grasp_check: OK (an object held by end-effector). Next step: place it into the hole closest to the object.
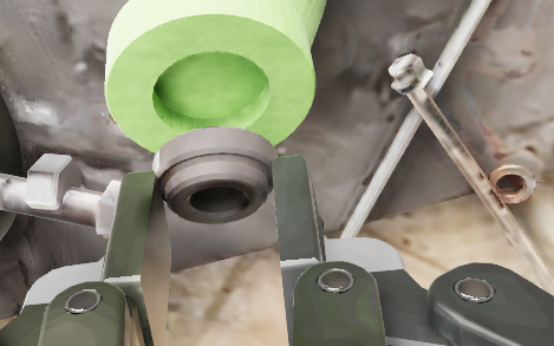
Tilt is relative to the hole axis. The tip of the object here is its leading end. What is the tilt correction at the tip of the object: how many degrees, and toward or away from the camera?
8° away from the camera

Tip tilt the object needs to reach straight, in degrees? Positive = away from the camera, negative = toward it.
+8°
